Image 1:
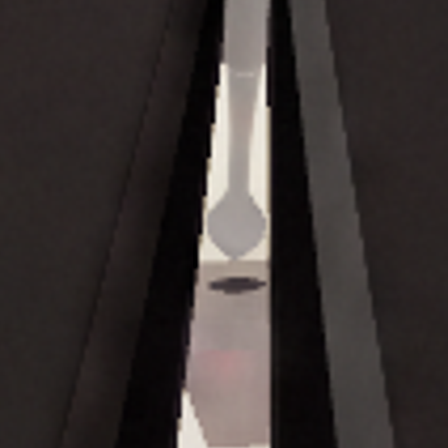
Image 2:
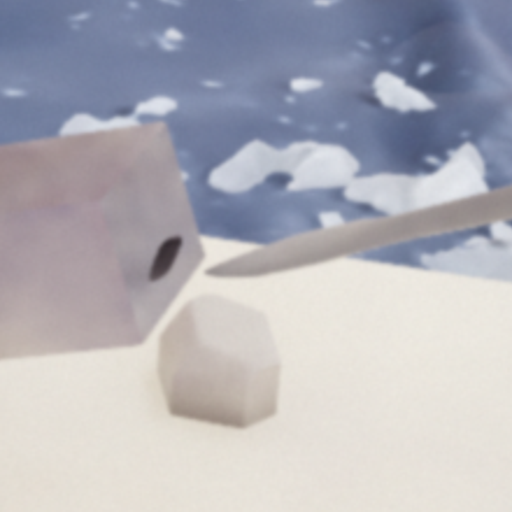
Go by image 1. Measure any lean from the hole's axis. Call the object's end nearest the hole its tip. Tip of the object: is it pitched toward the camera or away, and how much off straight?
Away, 11.7°
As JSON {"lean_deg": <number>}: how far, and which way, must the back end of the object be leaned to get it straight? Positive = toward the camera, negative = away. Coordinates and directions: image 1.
{"lean_deg": -11.7}
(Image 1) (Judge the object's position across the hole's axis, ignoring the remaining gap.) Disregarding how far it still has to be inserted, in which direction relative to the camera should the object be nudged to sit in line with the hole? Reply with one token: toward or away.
toward
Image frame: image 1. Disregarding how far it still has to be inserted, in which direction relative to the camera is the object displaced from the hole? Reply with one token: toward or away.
away
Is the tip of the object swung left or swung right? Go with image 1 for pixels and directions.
It's swung left.
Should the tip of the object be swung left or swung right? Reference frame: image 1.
It should be swung right.
